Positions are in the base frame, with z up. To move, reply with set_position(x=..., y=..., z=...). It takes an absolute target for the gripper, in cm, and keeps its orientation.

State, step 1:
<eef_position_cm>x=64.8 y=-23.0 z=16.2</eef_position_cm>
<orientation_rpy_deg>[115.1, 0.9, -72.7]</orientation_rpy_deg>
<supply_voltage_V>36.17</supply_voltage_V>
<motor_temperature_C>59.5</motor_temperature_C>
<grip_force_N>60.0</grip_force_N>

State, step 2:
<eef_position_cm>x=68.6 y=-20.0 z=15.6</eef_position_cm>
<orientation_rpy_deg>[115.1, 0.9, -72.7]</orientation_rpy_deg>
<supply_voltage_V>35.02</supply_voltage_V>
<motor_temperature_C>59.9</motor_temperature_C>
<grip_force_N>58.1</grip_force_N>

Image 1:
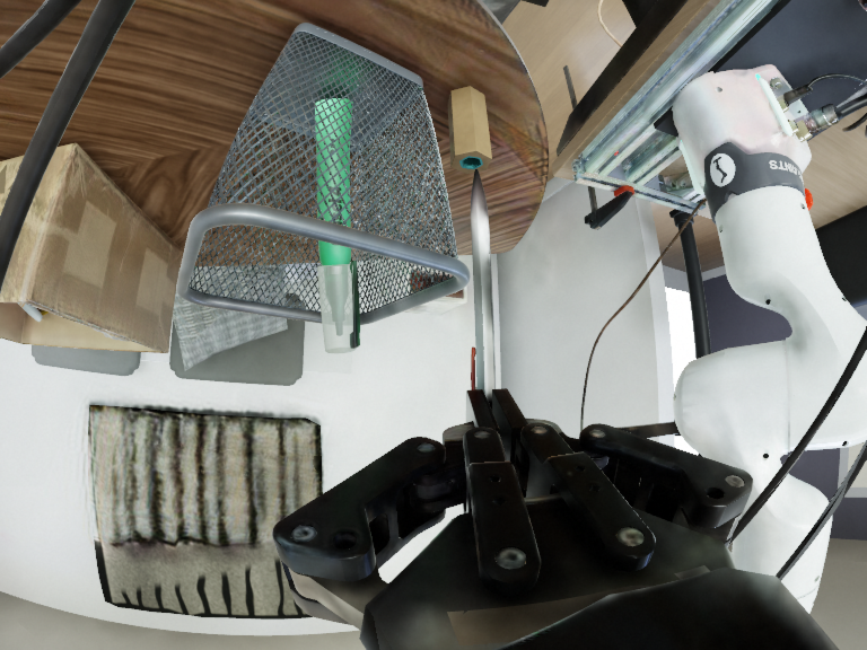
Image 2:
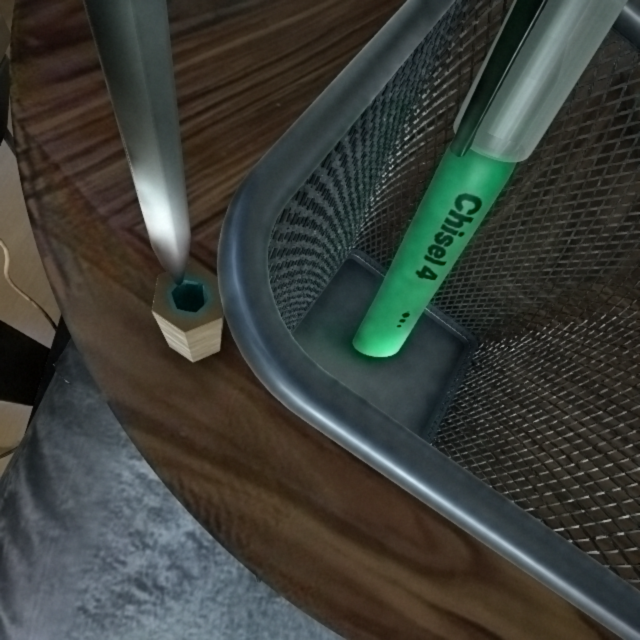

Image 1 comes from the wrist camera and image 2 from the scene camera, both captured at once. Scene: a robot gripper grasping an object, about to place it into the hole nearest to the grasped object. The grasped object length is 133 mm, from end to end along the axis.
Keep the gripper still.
set_position(x=68.6, y=-20.0, z=15.6)
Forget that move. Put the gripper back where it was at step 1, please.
set_position(x=64.8, y=-23.0, z=16.2)
